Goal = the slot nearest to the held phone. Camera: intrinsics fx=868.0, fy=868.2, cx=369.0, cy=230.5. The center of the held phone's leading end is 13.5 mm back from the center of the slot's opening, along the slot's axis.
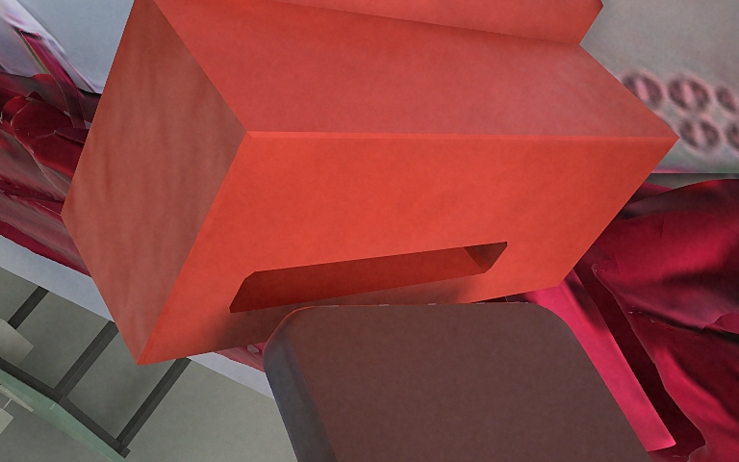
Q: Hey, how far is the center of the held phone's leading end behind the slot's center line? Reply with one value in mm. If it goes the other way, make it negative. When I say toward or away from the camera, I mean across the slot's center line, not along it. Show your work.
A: Leading end at (417, 312), slot at (386, 273)
Gap along the axis ≈ 13.5 mm
Pushed straight in, it lands at (384, 267)
Its miss has a component of 5.9 px toward the viewer
Scale that way ≈ 2.03 px/mm
Offset = 5.9 / 2.03 = 2.9 mm
So: -2.9
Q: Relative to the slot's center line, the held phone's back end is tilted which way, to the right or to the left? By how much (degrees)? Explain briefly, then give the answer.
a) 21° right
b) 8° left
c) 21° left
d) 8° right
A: Leading end at (417, 312)
30 mm back along its center line: (481, 436)
If it were straight, that would be at (502, 426)
The difference has a component of 22.6 px to the left
At about 5.15 px/mm, that's 22.6 / 5.15 = 4.4 mm
Its back end leans asin(4.4 / 30) = 8° that way, so its leading end points to the right
So: b
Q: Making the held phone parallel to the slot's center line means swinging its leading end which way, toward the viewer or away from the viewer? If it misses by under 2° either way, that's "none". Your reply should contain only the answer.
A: toward
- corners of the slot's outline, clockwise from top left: (247, 272), (511, 240), (486, 273), (225, 314)
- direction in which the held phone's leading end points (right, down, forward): [-0.38, -0.74, 0.55]
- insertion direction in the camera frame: [-0.52, -0.70, 0.49]
